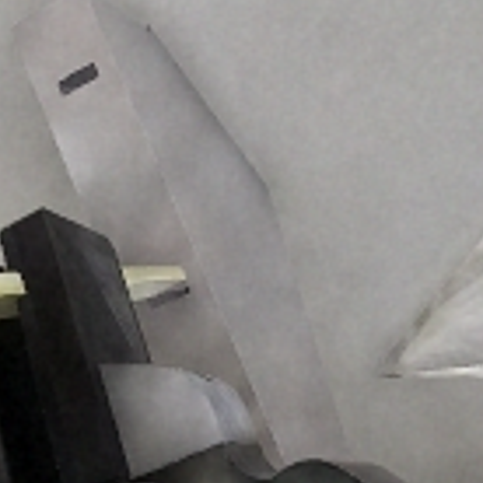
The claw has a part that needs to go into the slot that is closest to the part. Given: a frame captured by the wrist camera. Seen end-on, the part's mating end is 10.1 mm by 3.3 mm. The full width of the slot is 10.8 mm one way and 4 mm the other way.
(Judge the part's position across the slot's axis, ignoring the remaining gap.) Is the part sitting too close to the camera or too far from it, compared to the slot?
Too close
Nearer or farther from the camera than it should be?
nearer
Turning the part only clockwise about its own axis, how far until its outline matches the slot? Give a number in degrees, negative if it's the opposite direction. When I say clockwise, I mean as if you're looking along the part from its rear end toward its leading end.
+3.3
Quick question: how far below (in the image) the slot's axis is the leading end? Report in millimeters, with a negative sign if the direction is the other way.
-2.6
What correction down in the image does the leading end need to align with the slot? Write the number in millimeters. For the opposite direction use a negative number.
+2.6
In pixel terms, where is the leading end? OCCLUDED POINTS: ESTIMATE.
(165, 281)
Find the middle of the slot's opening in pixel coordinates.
(167, 293)
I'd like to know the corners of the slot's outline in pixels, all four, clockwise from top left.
(143, 294), (184, 275), (191, 292), (150, 310)
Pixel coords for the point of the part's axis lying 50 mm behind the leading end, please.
(67, 290)
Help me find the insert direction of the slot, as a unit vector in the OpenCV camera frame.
[0.33, 0.00, 0.94]
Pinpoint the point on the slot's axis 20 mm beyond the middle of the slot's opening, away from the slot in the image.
(135, 298)
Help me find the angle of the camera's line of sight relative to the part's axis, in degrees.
18.1°
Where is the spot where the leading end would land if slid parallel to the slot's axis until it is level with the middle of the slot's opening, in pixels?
(182, 279)
